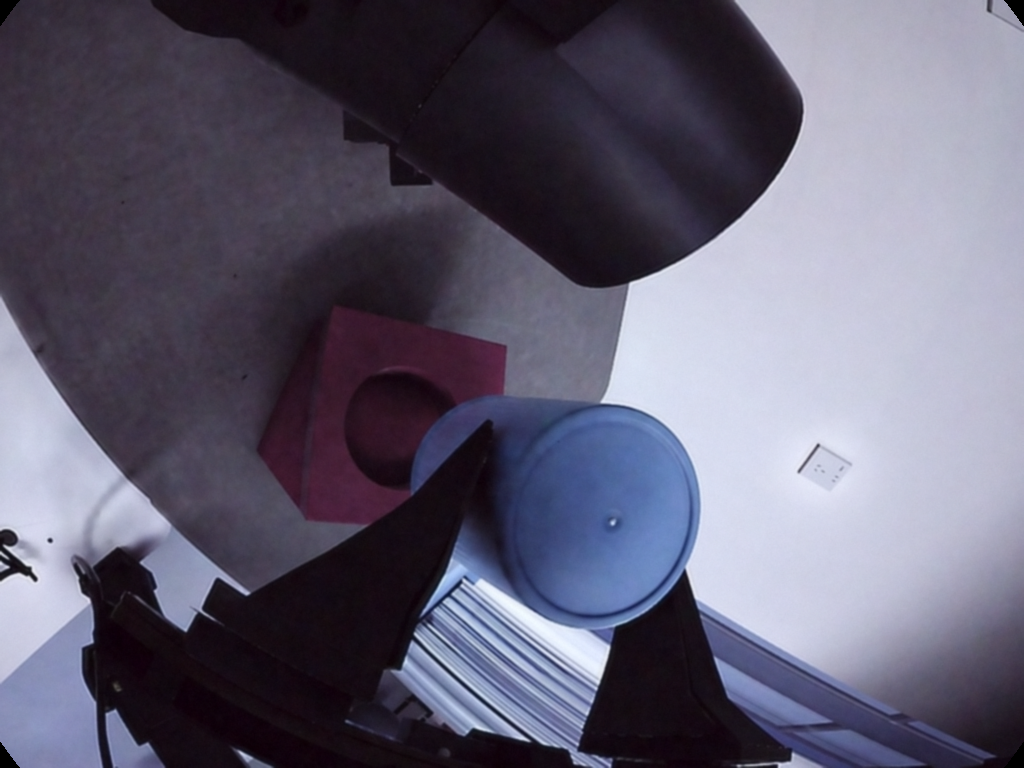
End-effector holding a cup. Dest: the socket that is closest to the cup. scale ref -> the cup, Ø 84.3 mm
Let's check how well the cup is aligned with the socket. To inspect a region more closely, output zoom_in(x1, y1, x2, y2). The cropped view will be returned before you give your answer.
zoom_in(270, 168, 870, 768)
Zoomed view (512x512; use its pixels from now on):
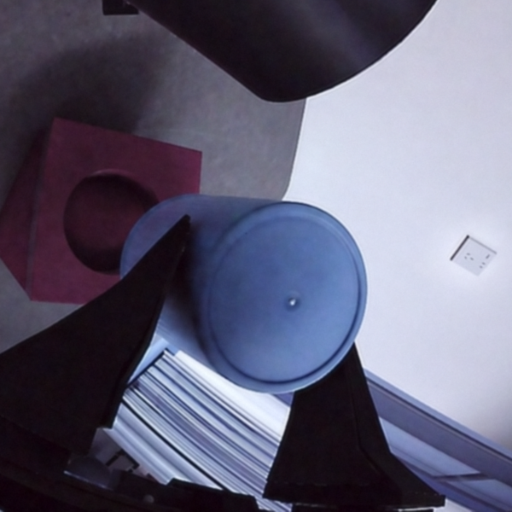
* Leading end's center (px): [196, 269]
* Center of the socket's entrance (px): [115, 221]
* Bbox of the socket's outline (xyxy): [63, 169, 163, 275]
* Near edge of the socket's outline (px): [63, 219]
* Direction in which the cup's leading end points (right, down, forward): [-0.27, 0.14, 0.95]
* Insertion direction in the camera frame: [-0.55, 0.13, 0.83]
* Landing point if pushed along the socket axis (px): [127, 260]
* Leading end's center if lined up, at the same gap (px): [180, 213]
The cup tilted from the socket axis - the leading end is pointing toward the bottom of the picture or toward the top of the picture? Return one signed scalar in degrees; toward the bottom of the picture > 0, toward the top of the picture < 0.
-1
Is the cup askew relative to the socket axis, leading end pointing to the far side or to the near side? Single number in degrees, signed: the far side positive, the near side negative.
17
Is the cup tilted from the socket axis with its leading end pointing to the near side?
No
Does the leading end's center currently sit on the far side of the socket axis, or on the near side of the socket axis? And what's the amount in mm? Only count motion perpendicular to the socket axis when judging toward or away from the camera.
Far side, 10.4 mm
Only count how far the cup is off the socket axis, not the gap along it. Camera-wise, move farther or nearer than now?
Nearer
